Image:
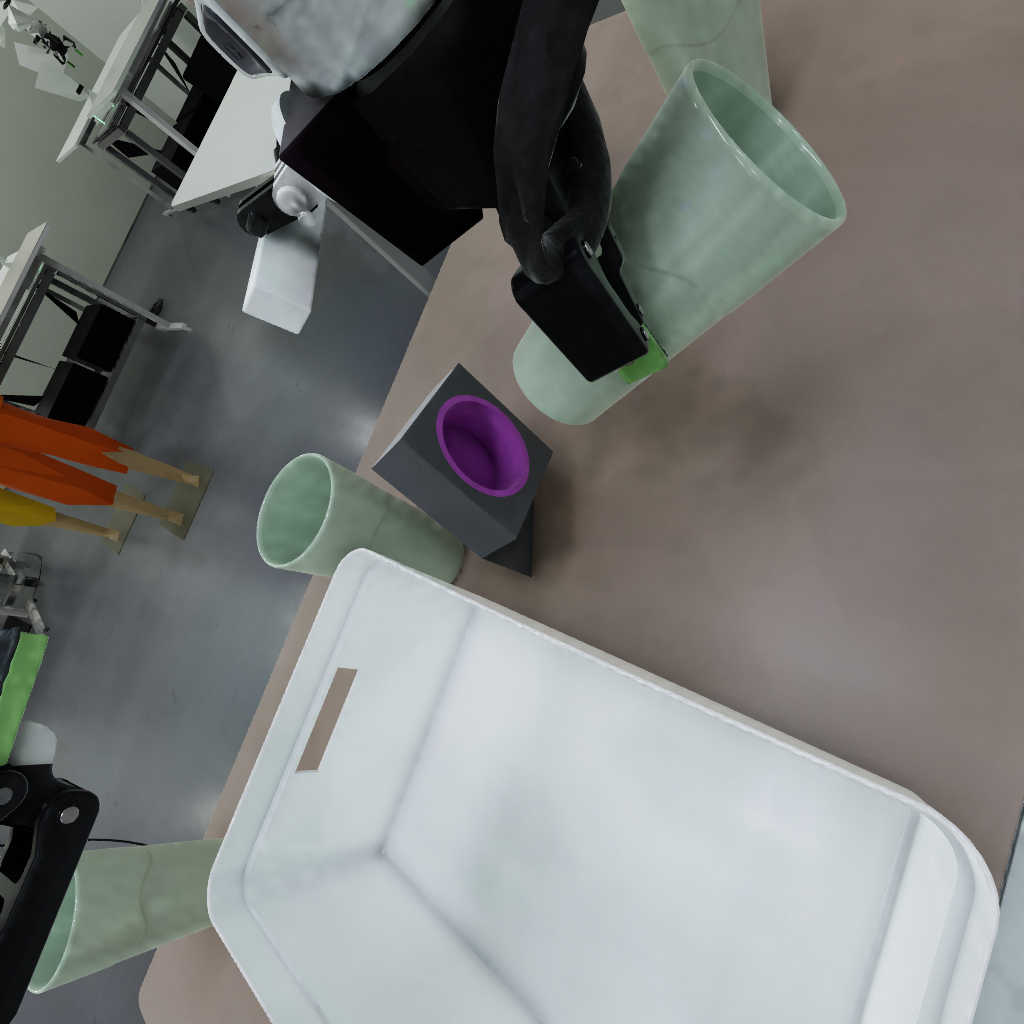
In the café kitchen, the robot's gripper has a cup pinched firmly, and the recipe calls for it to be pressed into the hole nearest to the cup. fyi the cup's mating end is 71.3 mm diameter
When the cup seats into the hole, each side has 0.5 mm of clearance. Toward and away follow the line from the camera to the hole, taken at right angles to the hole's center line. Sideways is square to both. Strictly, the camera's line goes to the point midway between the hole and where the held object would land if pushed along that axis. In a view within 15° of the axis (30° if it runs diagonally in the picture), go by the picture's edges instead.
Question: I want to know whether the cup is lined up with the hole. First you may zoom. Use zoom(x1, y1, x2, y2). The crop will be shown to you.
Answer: zoom(340, 60, 880, 600)
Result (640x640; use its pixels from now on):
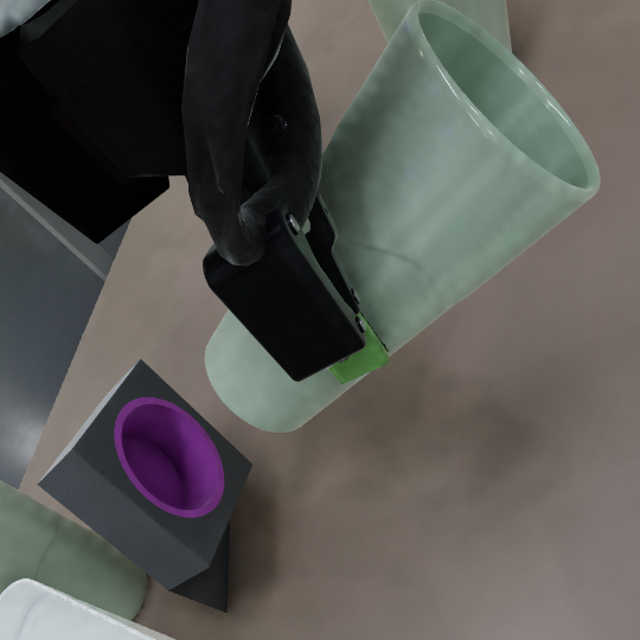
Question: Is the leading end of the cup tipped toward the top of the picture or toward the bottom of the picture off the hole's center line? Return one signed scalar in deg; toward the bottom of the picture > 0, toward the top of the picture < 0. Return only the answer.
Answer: +7
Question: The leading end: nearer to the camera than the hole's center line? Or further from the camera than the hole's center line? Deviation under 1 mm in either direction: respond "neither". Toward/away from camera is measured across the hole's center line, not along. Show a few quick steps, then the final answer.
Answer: Leading end at [257, 381], hole at [172, 455]
Gap along the axis ≈ 74.7 mm
Pushed straight in, it lands at [175, 448]
Its miss has a component of 6.5 px further from the camera
Scale that way ≈ 1.07 px/mm
Offset = 6.5 / 1.07 = 6.1 mm
Answer: Further
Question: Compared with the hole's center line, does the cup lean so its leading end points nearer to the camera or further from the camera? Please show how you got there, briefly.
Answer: Leading end at [257, 381]
50 mm back along its center line: [315, 317]
If it were straight, that would be at [327, 323]
The difference has a component of 5.2 px nearer to the camera
At about 0.91 px/mm, that's 5.2 / 0.91 = 5.7 mm
Its tail end leans asin(5.7 / 50) = 7° that way, so its leading end points further from the camera
Answer: Further
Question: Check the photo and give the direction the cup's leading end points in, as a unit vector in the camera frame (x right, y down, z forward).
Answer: [-0.48, 0.42, 0.77]
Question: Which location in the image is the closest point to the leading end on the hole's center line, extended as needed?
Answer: [255, 388]
